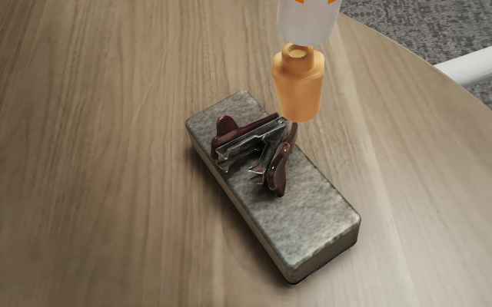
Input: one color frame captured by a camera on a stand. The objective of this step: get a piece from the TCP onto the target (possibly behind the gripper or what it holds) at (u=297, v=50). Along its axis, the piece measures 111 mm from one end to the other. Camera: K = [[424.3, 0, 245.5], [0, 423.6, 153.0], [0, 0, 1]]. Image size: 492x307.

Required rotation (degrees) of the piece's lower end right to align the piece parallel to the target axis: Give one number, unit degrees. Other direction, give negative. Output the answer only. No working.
8
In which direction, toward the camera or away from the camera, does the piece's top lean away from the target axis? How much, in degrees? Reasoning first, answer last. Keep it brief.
If it were straight, the piece would be seen about 52° from end-on
It's seen about 44° from end-on
Its top leans 52 - 44 = 8° toward the camera, so its lower end points away from the camera
Answer: toward, 8 degrees
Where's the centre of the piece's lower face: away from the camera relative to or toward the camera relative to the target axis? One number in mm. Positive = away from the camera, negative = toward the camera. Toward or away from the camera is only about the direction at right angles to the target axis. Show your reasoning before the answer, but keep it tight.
Lower end at x=305, y=24, target at x=297, y=50
Gap along the axis ≈ 12.5 mm
Pushed straight on, it lands at x=305, y=55
Its miss has a component of 5.7 px toward the camera
Scale that way ≈ 2.06 px/mm
Offset = 5.7 / 2.06 = 2.8 mm
Answer: -2.8
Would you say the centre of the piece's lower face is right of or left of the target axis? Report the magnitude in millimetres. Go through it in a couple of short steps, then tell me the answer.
Lower end at x=305, y=24, target at x=297, y=50
Gap along the axis ≈ 12.5 mm
Pushed straight on, it lands at x=305, y=55
Its miss has a component of 7.9 px right
Scale that way ≈ 3.04 px/mm
Offset = 7.9 / 3.04 = 2.6 mm
Answer: right, 2.6 mm
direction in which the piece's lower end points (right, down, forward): [-0.01, 0.44, 0.90]
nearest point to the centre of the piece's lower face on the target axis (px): x=296, y=19
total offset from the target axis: 3.8 mm
